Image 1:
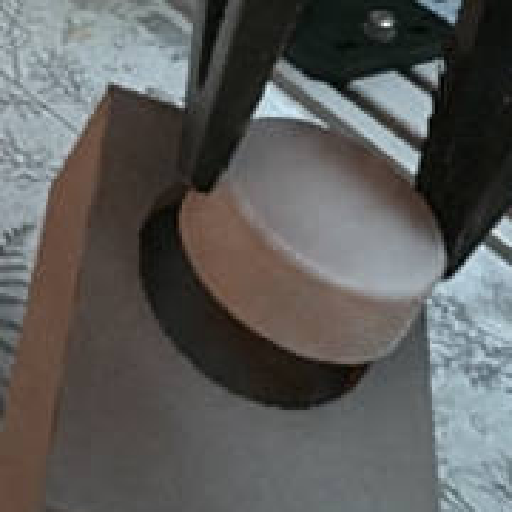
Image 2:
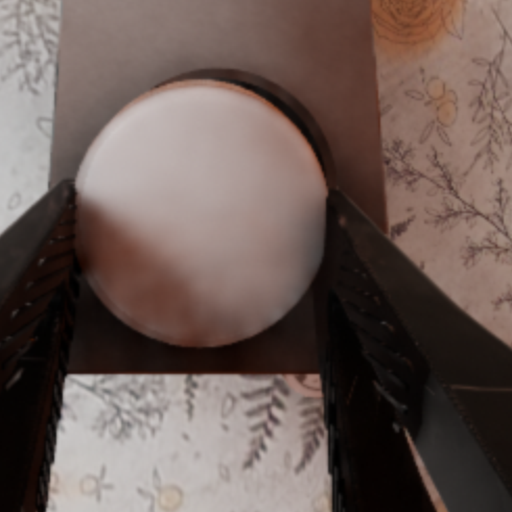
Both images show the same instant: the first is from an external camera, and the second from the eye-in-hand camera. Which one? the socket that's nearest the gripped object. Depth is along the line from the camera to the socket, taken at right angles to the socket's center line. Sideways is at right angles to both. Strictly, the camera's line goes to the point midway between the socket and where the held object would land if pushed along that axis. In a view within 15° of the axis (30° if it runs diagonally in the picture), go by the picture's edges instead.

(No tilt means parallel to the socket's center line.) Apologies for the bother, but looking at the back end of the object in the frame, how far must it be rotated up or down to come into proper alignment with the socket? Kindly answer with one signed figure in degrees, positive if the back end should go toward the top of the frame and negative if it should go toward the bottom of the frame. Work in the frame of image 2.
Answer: +12.9°
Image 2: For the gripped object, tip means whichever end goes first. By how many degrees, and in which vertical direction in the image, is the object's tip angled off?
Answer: 12.9° up
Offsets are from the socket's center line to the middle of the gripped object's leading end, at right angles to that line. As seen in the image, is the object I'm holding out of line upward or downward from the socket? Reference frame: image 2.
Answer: downward
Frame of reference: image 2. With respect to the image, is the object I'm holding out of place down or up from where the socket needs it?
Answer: down
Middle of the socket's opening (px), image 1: (261, 281)
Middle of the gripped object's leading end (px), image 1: (293, 261)
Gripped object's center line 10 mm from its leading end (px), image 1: (322, 217)
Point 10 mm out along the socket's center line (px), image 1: (289, 248)
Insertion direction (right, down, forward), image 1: [-0.35, 0.65, 0.67]
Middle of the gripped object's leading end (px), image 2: (199, 196)
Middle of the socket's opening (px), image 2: (219, 183)
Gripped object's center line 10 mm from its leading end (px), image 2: (200, 209)
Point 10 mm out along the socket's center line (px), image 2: (221, 180)
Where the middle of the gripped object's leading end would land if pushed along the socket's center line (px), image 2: (199, 197)
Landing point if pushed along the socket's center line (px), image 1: (281, 275)
